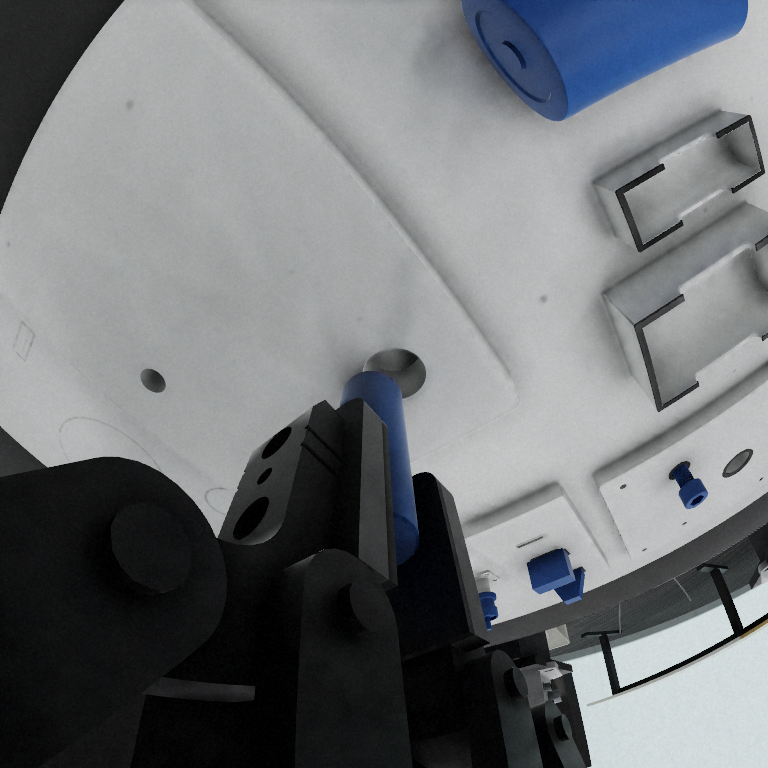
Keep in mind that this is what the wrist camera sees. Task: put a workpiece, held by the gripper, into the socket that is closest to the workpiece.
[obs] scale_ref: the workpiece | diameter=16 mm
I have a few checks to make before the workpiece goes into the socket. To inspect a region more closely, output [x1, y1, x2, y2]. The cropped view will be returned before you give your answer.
[290, 280, 470, 460]
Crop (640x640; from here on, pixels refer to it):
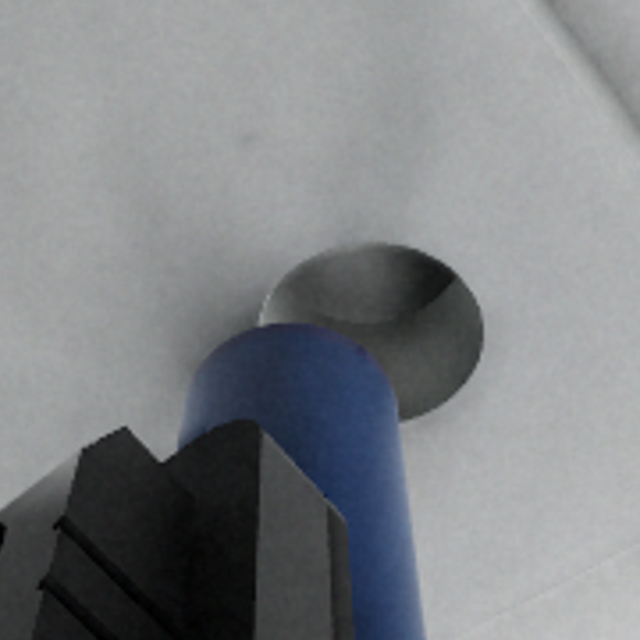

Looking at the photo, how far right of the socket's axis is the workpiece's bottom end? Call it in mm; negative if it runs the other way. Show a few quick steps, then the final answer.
Leading end at [290, 417], socket at [370, 339]
Gap along the axis ≈ 4.4 mm
Pushed straight in, it lands at [291, 380]
Its miss has a component of 79.1 px left
Scale that way ≈ 13.18 px/mm
Offset = 79.1 / 13.18 = 6.0 mm
Final answer: -6.0

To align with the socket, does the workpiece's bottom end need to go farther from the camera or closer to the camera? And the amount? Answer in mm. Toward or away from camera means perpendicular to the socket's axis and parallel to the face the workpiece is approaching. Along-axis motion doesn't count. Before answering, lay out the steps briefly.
Leading end at [290, 417], socket at [370, 339]
Gap along the axis ≈ 4.4 mm
Pushed straight in, it lands at [291, 380]
Its miss has a component of 41.6 px farther from the camera
Scale that way ≈ 10.54 px/mm
Offset = 41.6 / 10.54 = 3.9 mm
Final answer: 3.9 mm closer

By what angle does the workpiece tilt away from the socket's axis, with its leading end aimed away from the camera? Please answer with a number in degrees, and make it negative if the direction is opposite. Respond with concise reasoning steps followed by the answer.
Leading end at [290, 417]
10 mm back along its center line: [289, 487]
If it were straight, that would be at [287, 509]
The difference has a component of 19.9 px closer to the camera
At about 10.76 px/mm, that's 19.9 / 10.76 = 1.8 mm
Its tail end leans asin(1.8 / 10) = 10° that way, so its leading end points farther from the camera
Final answer: 10

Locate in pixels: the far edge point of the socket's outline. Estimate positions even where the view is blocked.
[368, 426]

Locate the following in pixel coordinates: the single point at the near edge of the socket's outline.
[372, 243]

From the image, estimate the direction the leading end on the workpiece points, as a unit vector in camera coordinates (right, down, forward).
[-0.02, -0.45, 0.89]

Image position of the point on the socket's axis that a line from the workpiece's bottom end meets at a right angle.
[372, 375]
